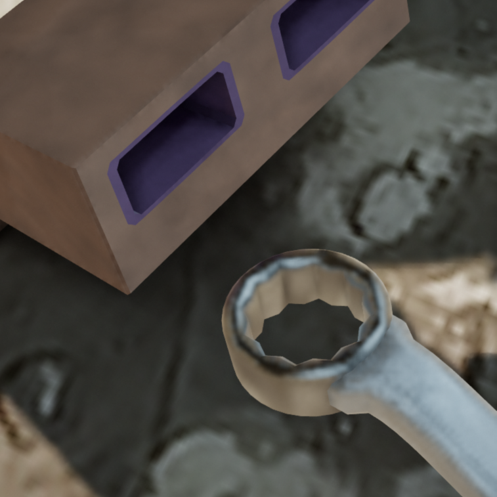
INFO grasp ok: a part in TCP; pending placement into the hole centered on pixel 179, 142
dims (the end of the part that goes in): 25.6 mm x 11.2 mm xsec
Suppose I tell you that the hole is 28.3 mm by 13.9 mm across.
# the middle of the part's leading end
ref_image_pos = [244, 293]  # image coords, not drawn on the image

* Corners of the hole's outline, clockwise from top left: [114, 163], [221, 67], [238, 124], [136, 219]
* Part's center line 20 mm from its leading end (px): [346, 352]
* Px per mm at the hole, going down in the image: 5.5
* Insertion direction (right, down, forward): [-0.64, -0.33, 0.69]
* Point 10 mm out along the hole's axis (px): [220, 160]
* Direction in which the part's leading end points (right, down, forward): [-0.67, -0.37, 0.64]
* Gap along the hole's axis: 26.6 mm
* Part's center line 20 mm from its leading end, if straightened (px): [345, 347]
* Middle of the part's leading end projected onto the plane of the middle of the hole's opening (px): [133, 234]
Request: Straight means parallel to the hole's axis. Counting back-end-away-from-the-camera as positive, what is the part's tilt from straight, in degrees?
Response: 3.6 degrees
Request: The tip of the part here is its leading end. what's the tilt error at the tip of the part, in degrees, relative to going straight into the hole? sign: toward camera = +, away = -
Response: +3.6°
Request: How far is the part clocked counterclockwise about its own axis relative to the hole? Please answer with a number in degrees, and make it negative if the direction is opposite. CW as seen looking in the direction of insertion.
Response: -0.4
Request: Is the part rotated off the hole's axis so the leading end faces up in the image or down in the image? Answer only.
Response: Up
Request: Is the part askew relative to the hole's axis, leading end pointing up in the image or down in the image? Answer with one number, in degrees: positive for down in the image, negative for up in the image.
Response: -1.6
